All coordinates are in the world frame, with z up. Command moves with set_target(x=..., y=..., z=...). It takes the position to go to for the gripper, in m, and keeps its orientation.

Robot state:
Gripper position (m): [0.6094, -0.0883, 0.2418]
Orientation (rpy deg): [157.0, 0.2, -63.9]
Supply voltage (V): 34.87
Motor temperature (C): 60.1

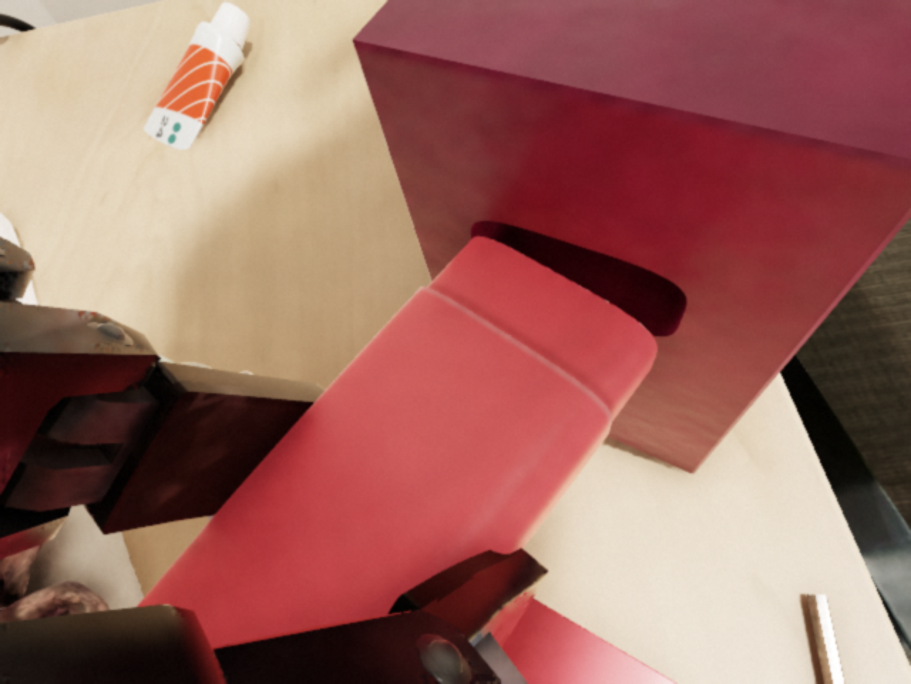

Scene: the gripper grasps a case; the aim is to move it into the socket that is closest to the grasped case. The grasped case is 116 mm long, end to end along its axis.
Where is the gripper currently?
[0.6094, -0.0883, 0.2418]
